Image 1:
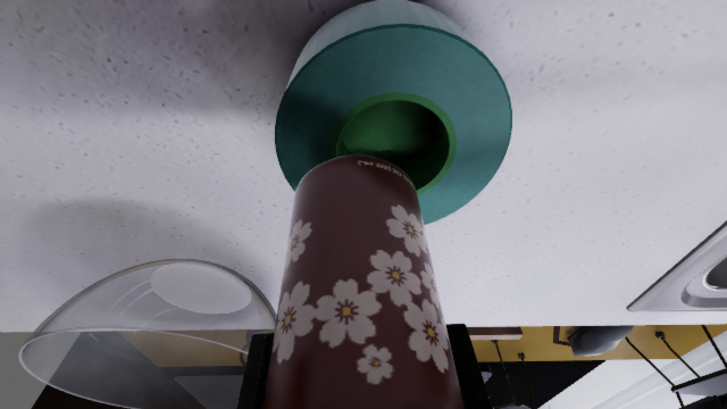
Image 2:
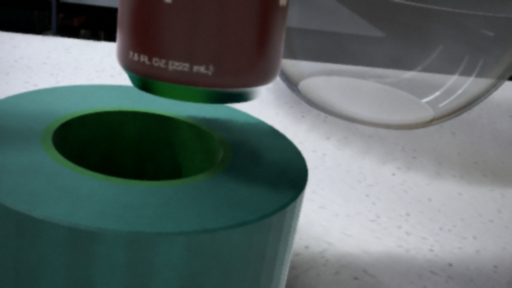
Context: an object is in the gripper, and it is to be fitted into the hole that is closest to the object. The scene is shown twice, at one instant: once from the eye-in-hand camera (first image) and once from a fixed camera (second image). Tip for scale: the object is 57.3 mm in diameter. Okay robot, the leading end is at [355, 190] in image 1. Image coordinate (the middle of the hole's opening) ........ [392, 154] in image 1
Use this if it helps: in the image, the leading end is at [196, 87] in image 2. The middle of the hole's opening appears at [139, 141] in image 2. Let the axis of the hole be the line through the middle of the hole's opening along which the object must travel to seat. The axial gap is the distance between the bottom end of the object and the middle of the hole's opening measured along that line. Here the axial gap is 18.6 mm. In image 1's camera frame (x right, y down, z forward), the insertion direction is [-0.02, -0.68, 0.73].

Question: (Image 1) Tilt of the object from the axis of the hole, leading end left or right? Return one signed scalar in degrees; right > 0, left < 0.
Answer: -1
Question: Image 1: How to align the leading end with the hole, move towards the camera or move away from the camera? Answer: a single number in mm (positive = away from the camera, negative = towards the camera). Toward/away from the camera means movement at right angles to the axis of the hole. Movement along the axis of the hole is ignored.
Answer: -6.6
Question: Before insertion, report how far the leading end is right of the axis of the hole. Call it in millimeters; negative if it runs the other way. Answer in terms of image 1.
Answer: -19.8
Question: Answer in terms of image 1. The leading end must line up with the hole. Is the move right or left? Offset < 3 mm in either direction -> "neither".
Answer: right
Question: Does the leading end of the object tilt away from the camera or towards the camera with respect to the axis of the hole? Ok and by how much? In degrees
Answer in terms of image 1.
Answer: towards, 6 degrees
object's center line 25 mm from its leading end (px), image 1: [357, 232]
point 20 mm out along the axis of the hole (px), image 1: [396, 178]
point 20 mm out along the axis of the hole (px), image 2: [145, 87]
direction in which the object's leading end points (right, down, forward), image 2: [-0.12, 0.94, 0.31]
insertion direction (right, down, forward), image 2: [-0.16, 0.91, 0.39]
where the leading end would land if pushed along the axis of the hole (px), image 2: [190, 135]
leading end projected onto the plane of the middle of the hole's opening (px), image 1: [355, 168]
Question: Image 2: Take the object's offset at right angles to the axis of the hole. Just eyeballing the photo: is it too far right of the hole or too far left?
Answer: It's too far right.
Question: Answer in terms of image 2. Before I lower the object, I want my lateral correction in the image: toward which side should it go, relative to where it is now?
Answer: The left.
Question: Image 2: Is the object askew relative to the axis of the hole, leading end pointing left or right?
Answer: right
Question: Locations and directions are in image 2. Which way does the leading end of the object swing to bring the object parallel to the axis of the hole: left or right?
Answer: left
